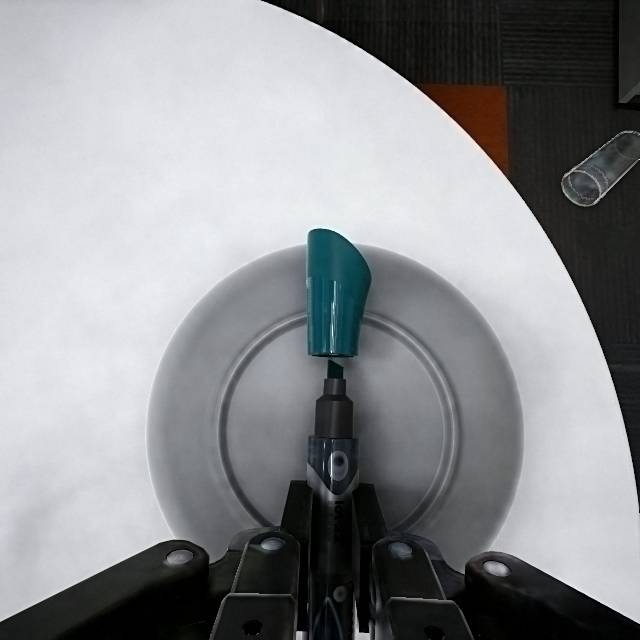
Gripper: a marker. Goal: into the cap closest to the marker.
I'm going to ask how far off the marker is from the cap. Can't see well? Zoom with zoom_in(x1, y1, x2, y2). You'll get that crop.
zoom_in(280, 310, 420, 450)
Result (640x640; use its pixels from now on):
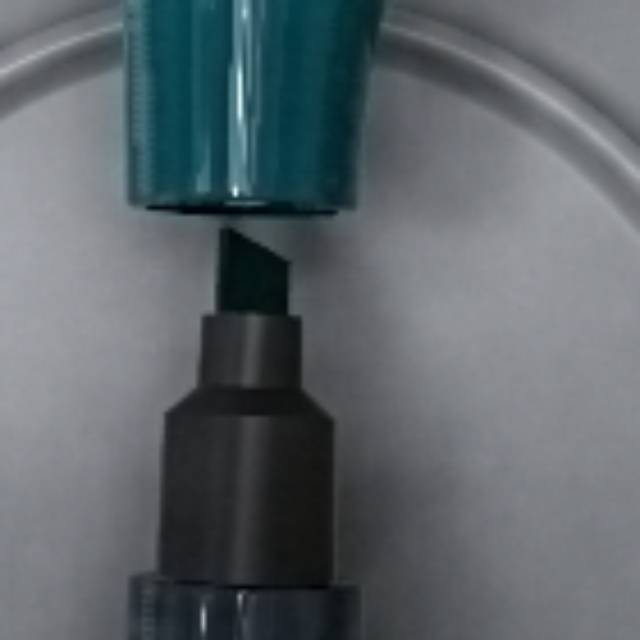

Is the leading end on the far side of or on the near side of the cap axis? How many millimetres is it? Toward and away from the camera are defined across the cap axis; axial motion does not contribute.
Unclear from this view: probably between 10.0 mm to the near side and 11.0 mm to the far side. I'd look again from closer, or from another side.

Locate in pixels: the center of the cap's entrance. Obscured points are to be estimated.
(241,210)

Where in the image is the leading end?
(243,229)

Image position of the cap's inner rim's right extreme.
(339,213)

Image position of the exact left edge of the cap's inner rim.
(144,207)

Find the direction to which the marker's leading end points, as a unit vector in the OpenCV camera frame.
[0.03, -0.98, 0.19]

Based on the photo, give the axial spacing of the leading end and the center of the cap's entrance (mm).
1.2 mm

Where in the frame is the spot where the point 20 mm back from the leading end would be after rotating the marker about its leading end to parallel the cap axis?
(235,515)

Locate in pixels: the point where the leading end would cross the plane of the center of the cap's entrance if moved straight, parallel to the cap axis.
(243,212)
